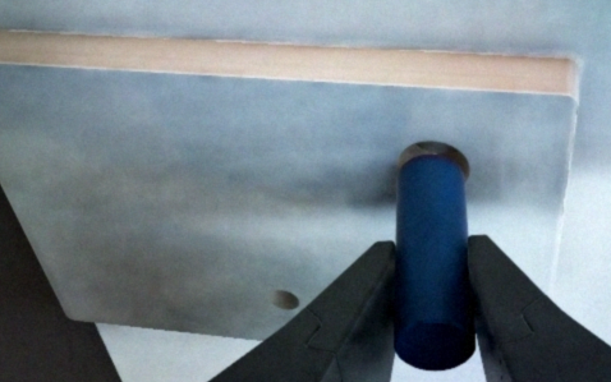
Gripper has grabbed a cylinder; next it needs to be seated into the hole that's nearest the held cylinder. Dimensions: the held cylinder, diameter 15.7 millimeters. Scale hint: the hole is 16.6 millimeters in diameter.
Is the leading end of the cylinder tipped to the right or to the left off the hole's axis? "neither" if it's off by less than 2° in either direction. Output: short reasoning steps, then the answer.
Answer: Leading end at [430, 178]
30 mm back along its center line: [432, 274]
If it were straight, that would be at [414, 280]
The difference has a component of 17.5 px to the right
At about 4.82 px/mm, that's 17.5 / 4.82 = 3.6 mm
Its rear end leans asin(3.6 / 30) = 7° that way, so its leading end points to the left
So: Left
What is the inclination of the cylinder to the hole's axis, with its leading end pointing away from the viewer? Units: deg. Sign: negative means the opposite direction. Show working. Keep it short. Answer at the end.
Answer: Leading end at [430, 178]
30 mm back along its center line: [432, 274]
If it were straight, that would be at [414, 280]
The difference has a component of 7.8 px toward the viewer
At about 2.96 px/mm, that's 7.8 / 2.96 = 2.6 mm
Its rear end leans asin(2.6 / 30) = 5° that way, so its leading end points away from the viewer
So: 5
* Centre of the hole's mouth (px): [433, 167]
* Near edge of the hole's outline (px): [437, 142]
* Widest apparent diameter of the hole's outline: 72 px
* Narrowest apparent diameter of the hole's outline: 50 px
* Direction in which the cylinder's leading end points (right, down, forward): [0.05, -0.65, 0.75]
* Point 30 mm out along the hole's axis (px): [417, 267]
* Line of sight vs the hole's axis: 45°
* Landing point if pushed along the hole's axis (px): [432, 169]
